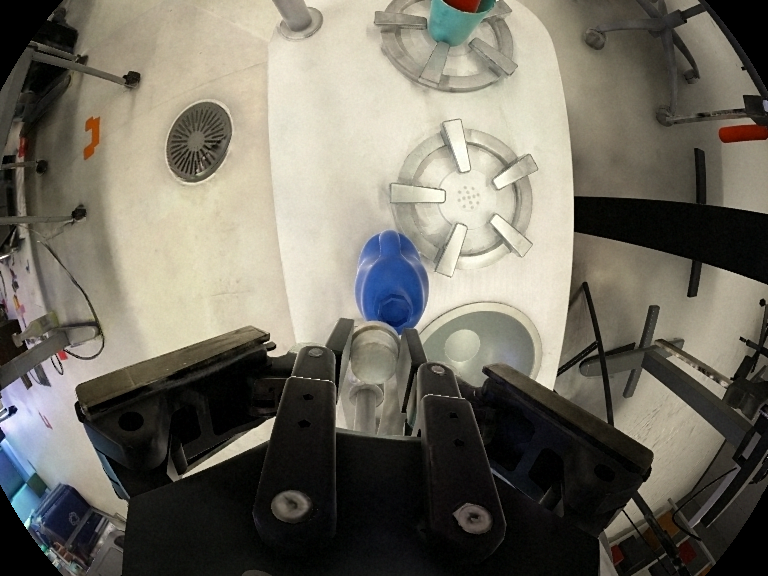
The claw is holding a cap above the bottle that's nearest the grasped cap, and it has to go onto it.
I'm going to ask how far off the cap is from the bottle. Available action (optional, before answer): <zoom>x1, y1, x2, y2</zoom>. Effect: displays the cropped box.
<zoom>330, 280, 450, 400</zoom>
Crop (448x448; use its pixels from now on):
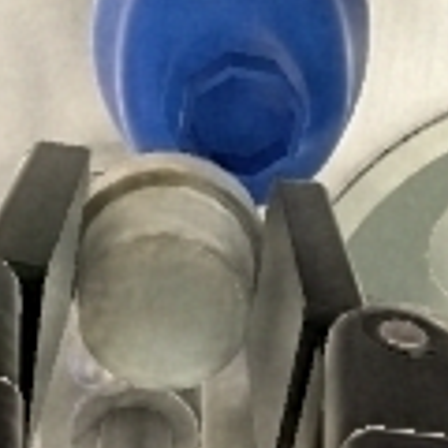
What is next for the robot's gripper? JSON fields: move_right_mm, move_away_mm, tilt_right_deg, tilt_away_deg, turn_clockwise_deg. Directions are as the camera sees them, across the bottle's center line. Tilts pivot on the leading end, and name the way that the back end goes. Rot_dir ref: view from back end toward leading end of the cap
{"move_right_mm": 11.3, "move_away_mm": -3.3, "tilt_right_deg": 0, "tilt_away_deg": 8, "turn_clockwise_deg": 0}
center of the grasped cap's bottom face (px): [166, 243]
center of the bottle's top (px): [242, 127]
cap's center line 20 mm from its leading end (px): [163, 302]
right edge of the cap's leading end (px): [264, 239]
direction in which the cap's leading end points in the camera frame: [-0.01, -0.14, 0.99]
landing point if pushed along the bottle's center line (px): [170, 150]
